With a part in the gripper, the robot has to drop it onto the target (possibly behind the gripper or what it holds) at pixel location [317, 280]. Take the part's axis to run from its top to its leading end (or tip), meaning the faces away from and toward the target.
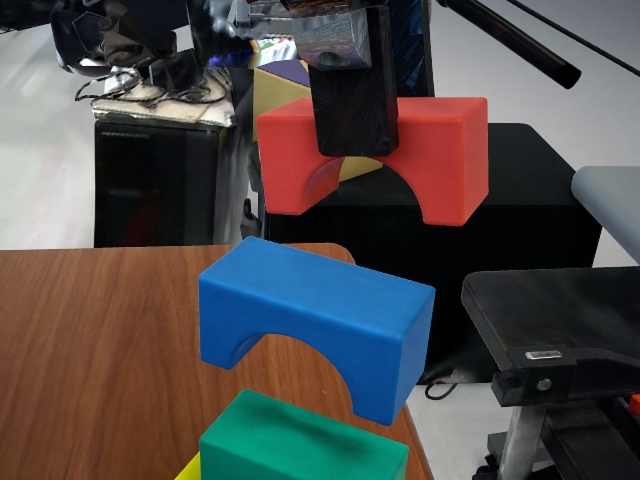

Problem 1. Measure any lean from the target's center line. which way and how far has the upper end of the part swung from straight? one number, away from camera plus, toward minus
+7°
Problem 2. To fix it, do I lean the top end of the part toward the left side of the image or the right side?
Right side
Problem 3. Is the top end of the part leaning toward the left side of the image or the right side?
Left side
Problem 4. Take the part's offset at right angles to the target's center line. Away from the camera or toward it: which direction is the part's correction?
Toward the camera.
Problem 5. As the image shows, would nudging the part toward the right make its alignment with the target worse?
Yes
